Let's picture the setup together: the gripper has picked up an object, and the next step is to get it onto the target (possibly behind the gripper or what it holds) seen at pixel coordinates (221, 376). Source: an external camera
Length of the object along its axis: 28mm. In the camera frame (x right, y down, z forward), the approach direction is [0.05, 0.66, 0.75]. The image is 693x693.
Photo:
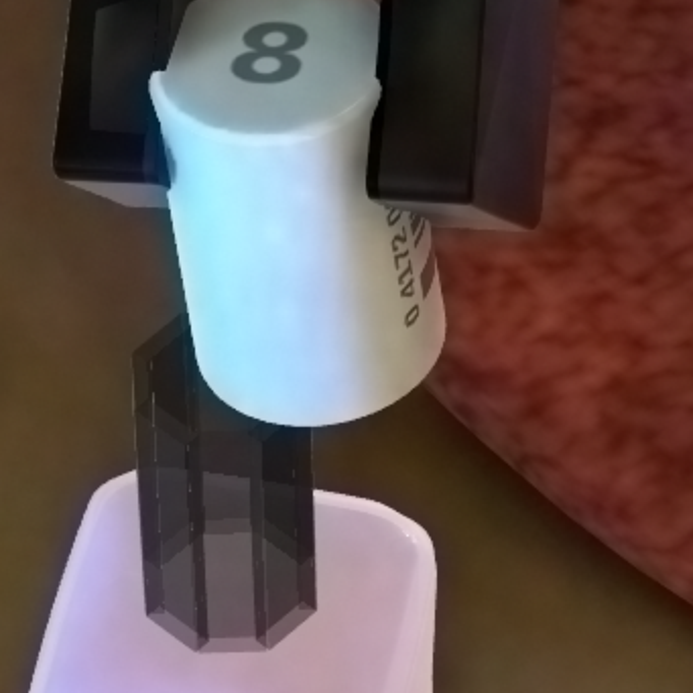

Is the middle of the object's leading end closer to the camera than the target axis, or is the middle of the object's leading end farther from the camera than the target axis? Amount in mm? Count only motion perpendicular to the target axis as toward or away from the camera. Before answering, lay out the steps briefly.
Leading end at (320, 337), target at (221, 376)
Gap along the axis ≈ 6.5 mm
Pushed straight on, it lands at (322, 397)
Its miss has a component of 23.6 px closer to the camera
Scale that way ≈ 10.63 px/mm
Offset = 23.6 / 10.63 = 2.2 mm
=> 2.2 mm closer

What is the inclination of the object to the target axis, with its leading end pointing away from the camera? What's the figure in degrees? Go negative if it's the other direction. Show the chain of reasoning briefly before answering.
Leading end at (320, 337)
20 mm back along its center line: (285, 132)
If it were straight, that would be at (317, 145)
The difference has a component of 16.0 px farther from the camera
At about 10.73 px/mm, that's 16.0 / 10.73 = 1.5 mm
Its tail end leans asin(1.5 / 20) = 4° that way, so its leading end points closer to the camera
=> -4

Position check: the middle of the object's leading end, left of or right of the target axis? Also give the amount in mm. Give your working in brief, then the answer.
Leading end at (320, 337), target at (221, 376)
Gap along the axis ≈ 6.5 mm
Pushed straight on, it lands at (322, 397)
Its miss has a component of 100.1 px right
Scale that way ≈ 14.02 px/mm
Offset = 100.1 / 14.02 = 7.1 mm
=> 7.1 mm right

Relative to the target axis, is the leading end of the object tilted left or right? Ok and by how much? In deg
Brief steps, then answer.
Leading end at (320, 337)
20 mm back along its center line: (285, 132)
If it were straight, that would be at (317, 145)
The difference has a component of 31.6 px left
At about 14.61 px/mm, that's 31.6 / 14.61 = 2.2 mm
Its tail end leans asin(2.2 / 20) = 6° that way, so its leading end points right
=> 6° right

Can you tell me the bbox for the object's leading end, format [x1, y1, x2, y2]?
[196, 249, 445, 428]

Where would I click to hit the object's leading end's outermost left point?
(196, 350)

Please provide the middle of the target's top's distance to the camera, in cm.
50.1 cm

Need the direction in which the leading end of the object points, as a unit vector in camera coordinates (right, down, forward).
[0.15, 0.71, 0.69]
